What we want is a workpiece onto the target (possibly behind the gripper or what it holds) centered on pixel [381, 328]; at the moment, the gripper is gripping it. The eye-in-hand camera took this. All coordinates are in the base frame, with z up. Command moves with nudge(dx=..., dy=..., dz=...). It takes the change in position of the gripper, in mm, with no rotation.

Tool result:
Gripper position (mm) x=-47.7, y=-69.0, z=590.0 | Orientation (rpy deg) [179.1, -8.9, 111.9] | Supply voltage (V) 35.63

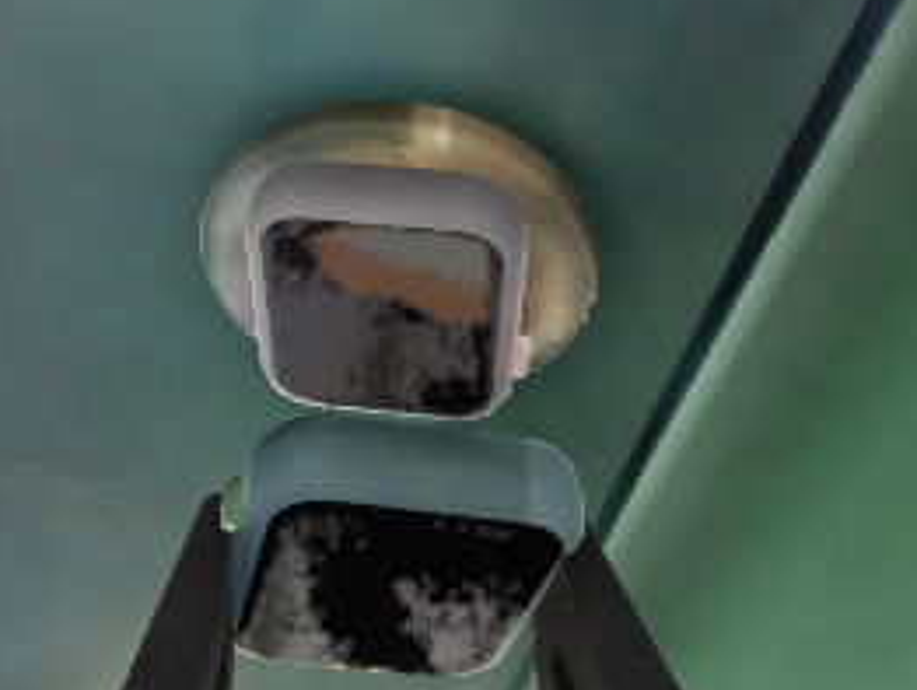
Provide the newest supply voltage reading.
35.63 V

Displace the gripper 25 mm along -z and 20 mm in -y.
nudge(dx=0.0, dy=-20.0, dz=-25.0)
